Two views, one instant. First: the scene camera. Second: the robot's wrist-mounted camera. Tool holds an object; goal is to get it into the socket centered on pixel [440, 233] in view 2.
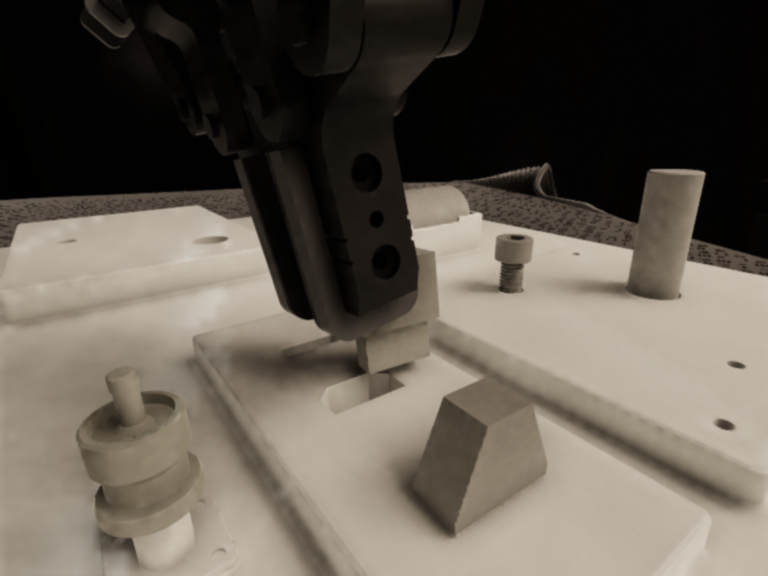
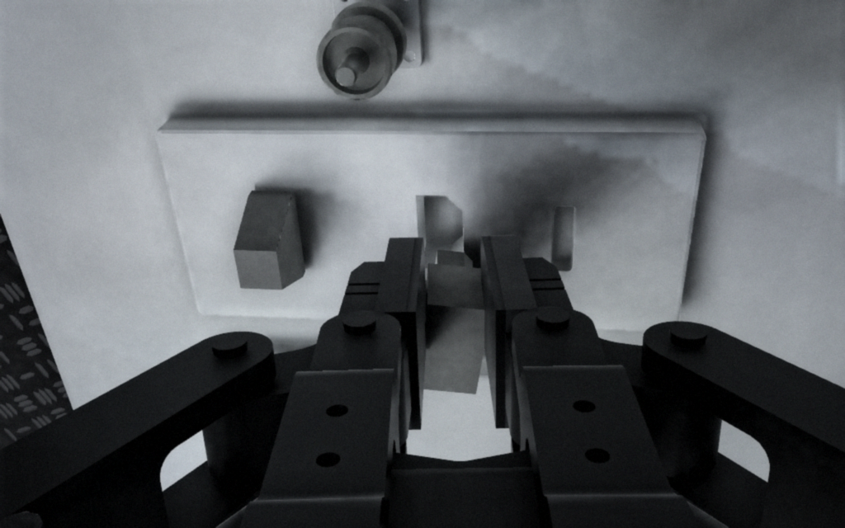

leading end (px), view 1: (392, 359)
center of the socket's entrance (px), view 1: (359, 388)
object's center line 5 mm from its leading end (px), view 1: (390, 340)
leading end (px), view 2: (450, 282)
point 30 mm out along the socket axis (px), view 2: (424, 310)
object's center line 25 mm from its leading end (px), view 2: (452, 348)
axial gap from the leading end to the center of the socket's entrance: 3.1 mm
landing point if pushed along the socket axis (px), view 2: (451, 275)
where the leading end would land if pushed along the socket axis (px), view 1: (393, 370)
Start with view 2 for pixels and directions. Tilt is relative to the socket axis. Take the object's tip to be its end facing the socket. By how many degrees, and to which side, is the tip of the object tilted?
6° to the left
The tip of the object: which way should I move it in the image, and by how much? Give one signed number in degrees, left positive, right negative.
-6°
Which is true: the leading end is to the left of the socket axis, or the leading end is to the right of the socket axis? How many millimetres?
right, 4.4 mm
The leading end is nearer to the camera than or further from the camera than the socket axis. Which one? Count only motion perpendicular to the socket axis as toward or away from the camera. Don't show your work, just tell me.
further
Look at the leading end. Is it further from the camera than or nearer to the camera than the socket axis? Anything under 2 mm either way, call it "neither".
further
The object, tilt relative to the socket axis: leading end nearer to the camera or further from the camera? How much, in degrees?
further, 3°
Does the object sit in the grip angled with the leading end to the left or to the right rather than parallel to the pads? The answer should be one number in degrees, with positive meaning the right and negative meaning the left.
0
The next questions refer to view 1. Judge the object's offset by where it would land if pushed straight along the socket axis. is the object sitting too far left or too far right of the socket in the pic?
too far right
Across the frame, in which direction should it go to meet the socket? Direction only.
left
